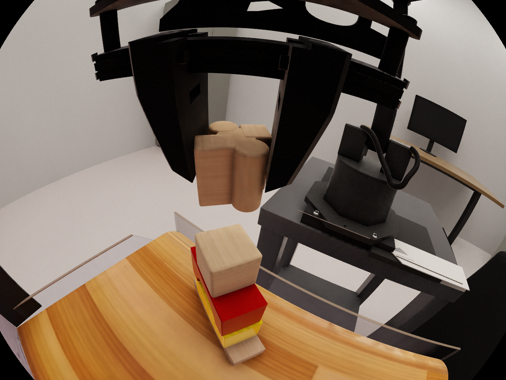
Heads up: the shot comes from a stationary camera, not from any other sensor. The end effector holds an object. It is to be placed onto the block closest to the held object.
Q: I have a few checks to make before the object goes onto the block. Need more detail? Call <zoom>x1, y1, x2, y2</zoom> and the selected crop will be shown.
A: <zoom>130, 110, 360, 340</zoom>
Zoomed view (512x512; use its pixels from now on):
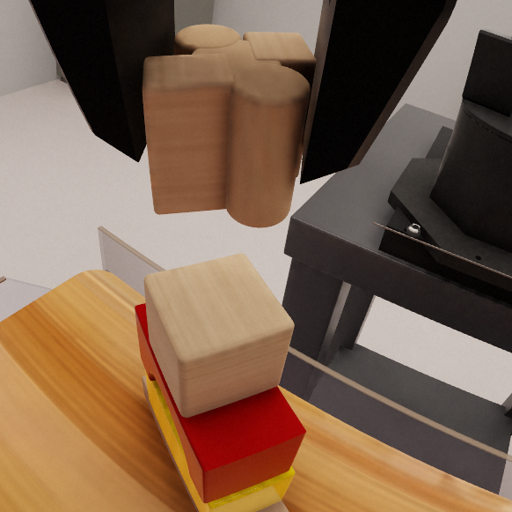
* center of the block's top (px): x=216, y=298
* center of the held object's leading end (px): x=227, y=175
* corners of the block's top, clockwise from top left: x=142, y=272, x=244, y=249, x=297, y=323, x=180, y=359
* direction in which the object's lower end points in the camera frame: [-0.10, 0.76, 0.65]
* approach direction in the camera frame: [-0.14, 0.86, 0.50]
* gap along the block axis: 34.4 mm
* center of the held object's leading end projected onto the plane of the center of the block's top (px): x=216, y=297
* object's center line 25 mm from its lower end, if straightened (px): x=240, y=52
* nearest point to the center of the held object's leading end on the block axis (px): x=227, y=176
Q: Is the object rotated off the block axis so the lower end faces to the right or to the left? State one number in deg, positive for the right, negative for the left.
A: 3
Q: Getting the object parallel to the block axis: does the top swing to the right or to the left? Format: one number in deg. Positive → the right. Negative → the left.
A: 3
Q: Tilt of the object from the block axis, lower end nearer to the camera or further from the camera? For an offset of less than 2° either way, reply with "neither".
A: further
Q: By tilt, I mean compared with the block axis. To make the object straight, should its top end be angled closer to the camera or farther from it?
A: It should be angled farther from the camera.
